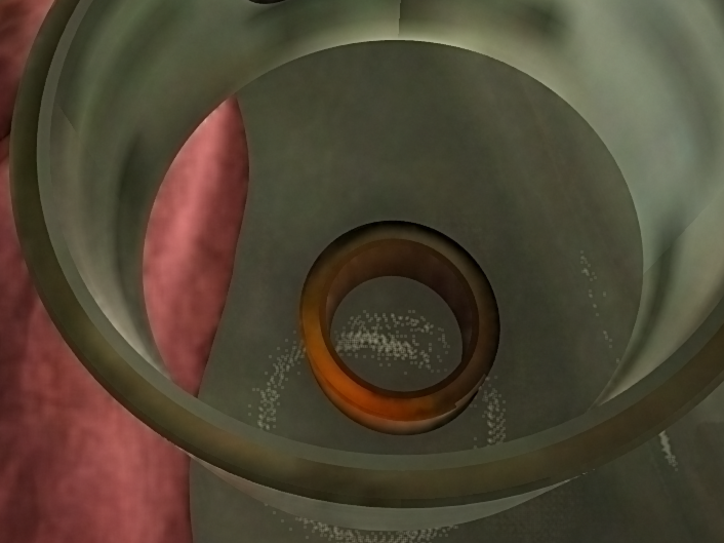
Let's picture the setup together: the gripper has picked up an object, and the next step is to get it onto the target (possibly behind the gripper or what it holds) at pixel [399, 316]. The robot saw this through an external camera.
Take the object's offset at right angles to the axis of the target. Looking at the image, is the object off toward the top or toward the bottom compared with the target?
It's off toward the bottom of the image.
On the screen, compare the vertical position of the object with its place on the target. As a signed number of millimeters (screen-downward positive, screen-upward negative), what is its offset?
+7 mm
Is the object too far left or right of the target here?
left
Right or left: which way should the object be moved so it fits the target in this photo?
right
